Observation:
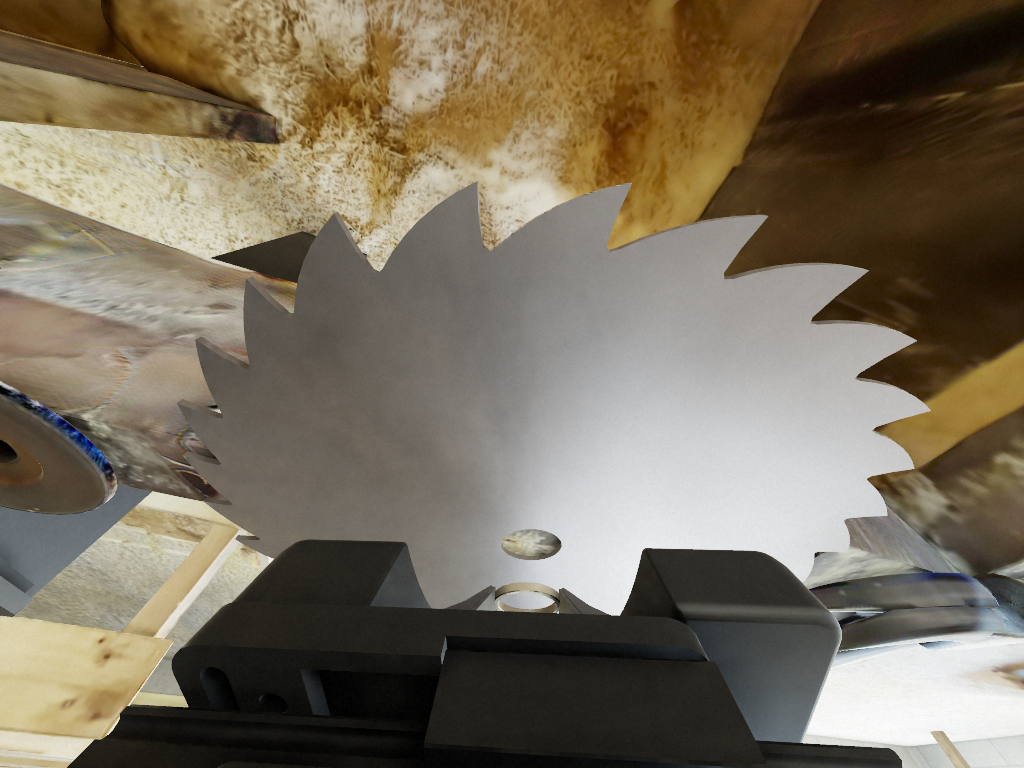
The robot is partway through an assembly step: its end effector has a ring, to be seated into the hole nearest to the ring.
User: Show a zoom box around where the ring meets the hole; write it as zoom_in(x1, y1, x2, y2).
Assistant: zoom_in(450, 520, 580, 650)
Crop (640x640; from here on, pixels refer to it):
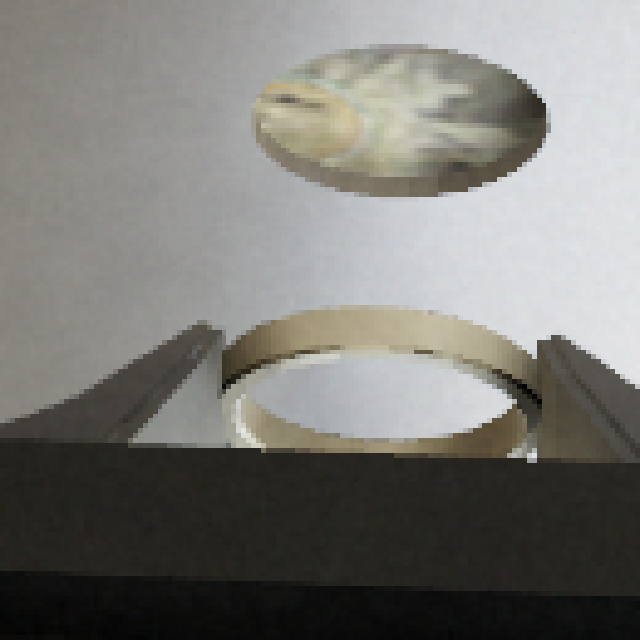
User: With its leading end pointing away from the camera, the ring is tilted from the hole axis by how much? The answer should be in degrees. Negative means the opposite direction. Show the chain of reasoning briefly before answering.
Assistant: Leading end at [379, 381]
10 mm back along its center line: [379, 513]
If it were straight, that would be at [381, 514]
The difference has a component of 0.8 px nearer to the camera
At about 4.18 px/mm, that's 0.8 / 4.18 = 0.2 mm
Its back end leans asin(0.2 / 10) = 1° that way, so its leading end points further from the camera
Answer: 1
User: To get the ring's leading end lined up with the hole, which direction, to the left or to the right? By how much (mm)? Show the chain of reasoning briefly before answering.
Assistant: Leading end at [379, 381], hole at [399, 126]
Gap along the axis ≈ 21.5 mm
Pushed straight in, it lands at [376, 143]
Its miss has a component of 23.1 px to the left
Scale that way ≈ 9.72 px/mm
Offset = 23.1 / 9.72 = 2.4 mm
Answer: right, 2.4 mm
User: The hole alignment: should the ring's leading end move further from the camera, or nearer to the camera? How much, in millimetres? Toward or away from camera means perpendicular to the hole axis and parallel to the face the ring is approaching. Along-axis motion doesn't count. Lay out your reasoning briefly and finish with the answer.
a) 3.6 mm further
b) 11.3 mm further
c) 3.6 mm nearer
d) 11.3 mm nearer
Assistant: Leading end at [379, 381], hole at [399, 126]
Gap along the axis ≈ 21.5 mm
Pushed straight in, it lands at [376, 143]
Its miss has a component of 17.8 px further from the camera
Scale that way ≈ 4.93 px/mm
Offset = 17.8 / 4.93 = 3.6 mm
Answer: c
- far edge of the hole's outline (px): [400, 198]
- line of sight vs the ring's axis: 69 degrees
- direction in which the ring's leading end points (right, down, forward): [0.04, -0.56, 0.83]
